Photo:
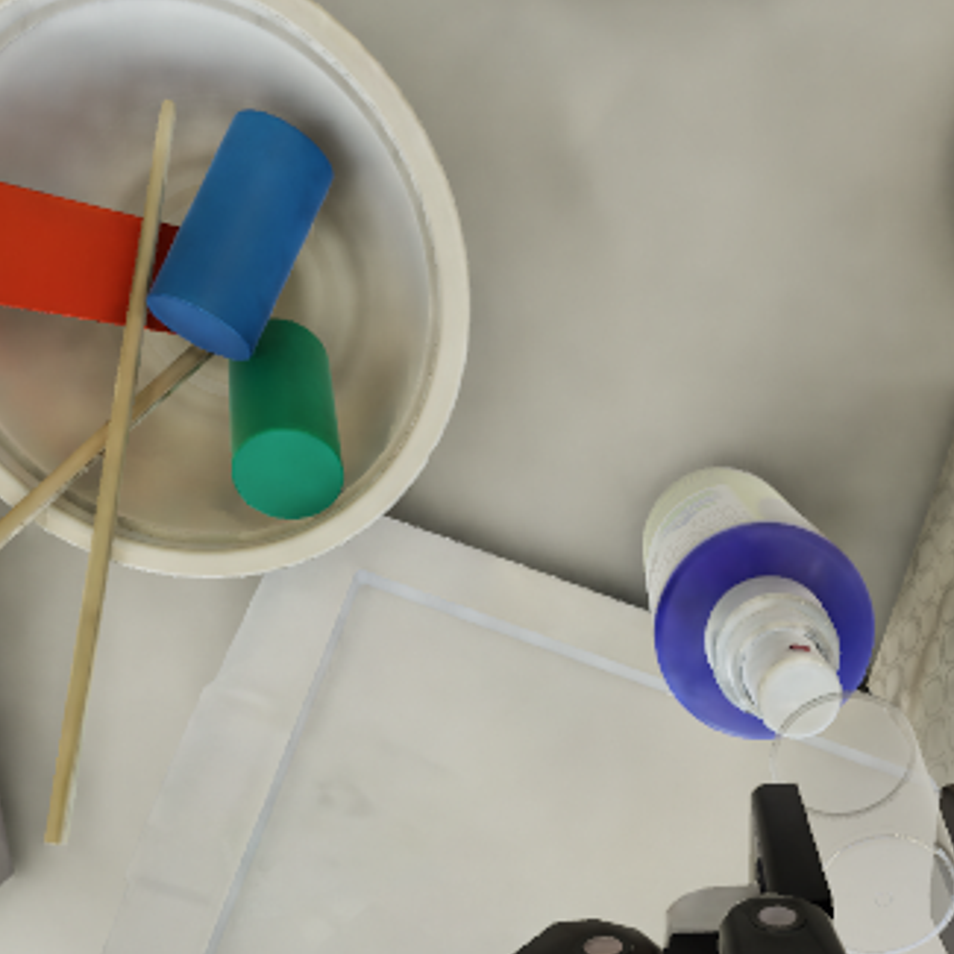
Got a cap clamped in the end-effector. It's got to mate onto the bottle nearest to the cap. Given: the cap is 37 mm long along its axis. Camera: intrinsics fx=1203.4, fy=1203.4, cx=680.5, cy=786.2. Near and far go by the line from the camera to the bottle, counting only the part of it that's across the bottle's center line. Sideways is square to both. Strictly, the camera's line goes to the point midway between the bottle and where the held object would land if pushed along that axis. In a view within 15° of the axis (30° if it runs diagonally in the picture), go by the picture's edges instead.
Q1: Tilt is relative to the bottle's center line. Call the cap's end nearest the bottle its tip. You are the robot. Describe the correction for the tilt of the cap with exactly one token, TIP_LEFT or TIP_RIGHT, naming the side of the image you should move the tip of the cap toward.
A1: TIP_LEFT

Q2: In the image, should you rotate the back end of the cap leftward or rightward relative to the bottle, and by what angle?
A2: Rightward, 6.9°

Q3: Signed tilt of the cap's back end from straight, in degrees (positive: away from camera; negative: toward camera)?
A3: +10.1°

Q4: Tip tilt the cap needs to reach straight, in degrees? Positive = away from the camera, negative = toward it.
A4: +10.1°

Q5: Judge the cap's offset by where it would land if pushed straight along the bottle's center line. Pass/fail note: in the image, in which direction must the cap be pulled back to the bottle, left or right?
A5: Left
